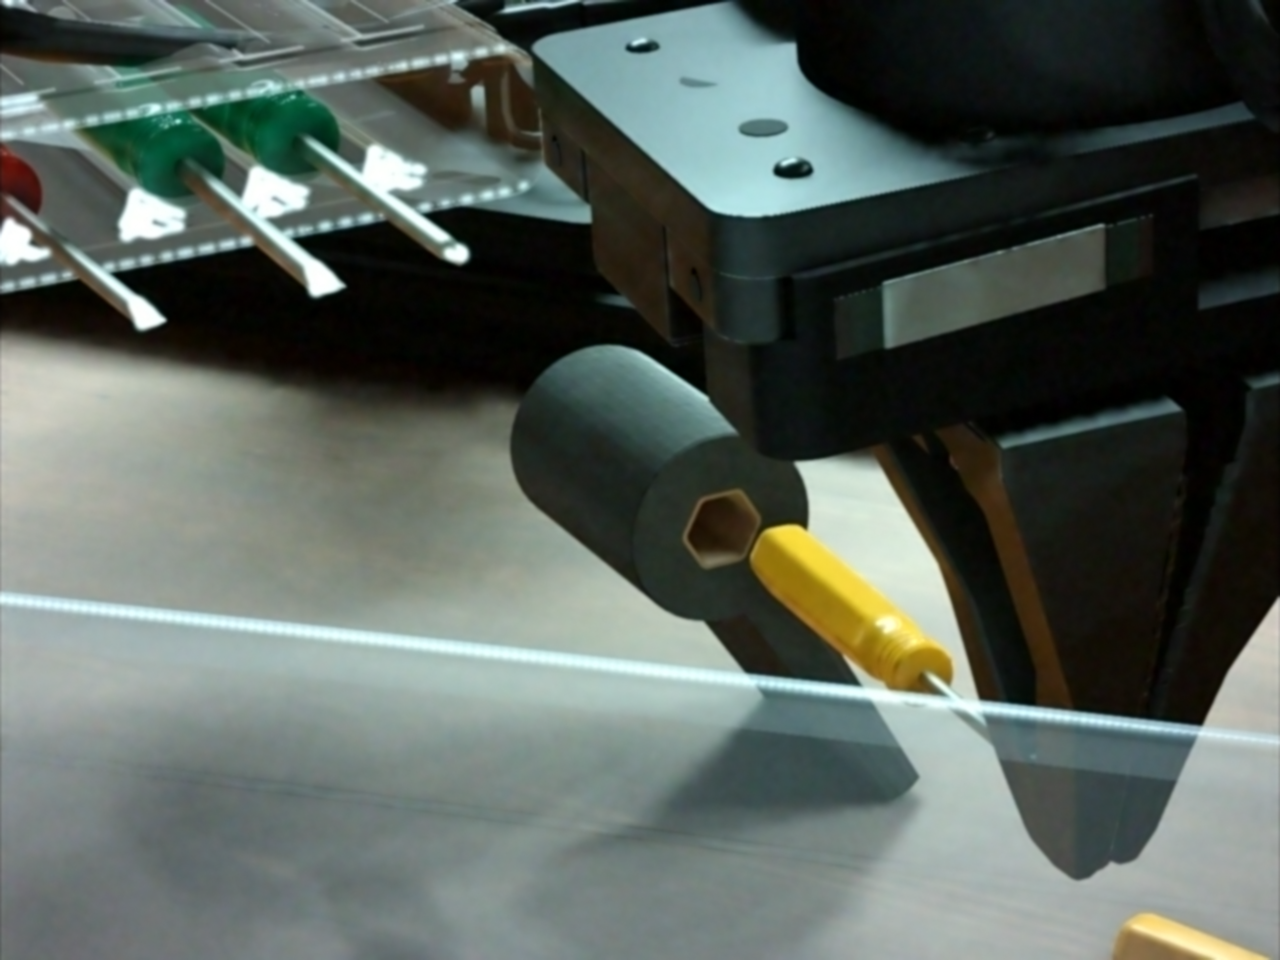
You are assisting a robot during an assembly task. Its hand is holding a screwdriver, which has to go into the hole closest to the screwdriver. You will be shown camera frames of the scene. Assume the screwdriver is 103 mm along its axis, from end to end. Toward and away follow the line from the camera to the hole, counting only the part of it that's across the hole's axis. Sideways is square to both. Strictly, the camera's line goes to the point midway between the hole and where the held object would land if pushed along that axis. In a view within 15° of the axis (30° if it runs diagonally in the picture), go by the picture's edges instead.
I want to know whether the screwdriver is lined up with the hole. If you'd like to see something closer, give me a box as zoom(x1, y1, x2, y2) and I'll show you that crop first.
zoom(520, 350, 890, 720)
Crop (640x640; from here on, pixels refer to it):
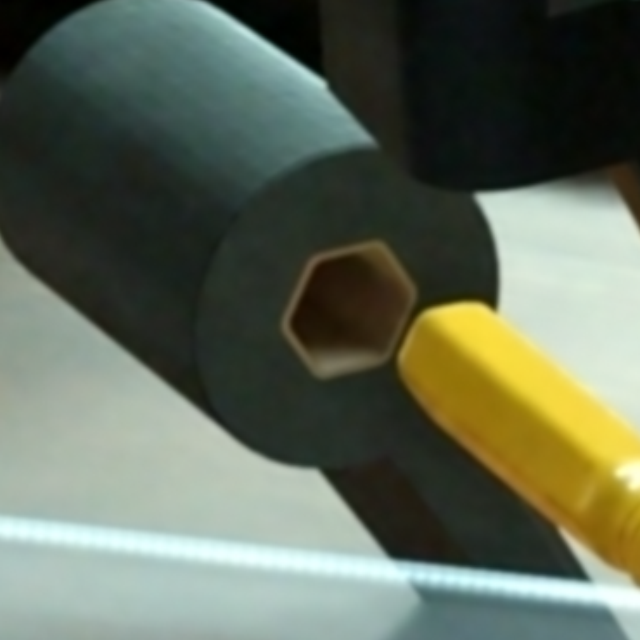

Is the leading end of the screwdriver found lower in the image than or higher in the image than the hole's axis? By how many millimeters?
2.0 mm higher

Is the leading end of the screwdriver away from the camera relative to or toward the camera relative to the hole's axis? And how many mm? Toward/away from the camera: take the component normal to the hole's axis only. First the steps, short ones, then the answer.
Leading end at (444, 350), hole at (349, 309)
Gap along the axis ≈ 17.4 mm
Pushed straight in, it lands at (349, 280)
Its miss has a component of 17.3 px toward the camera
Scale that way ≈ 9.98 px/mm
Offset = 17.3 / 9.98 = 1.7 mm
So: 1.7 mm toward

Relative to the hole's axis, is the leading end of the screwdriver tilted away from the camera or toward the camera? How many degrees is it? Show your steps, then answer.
If it were straight, the screwdriver would be seen about 34° from end-on
It's seen about 28° from end-on
Its rear end leans 34 - 28 = 6° toward the camera, so its leading end points away from the camera
So: 6 degrees away

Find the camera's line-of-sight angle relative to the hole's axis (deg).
33
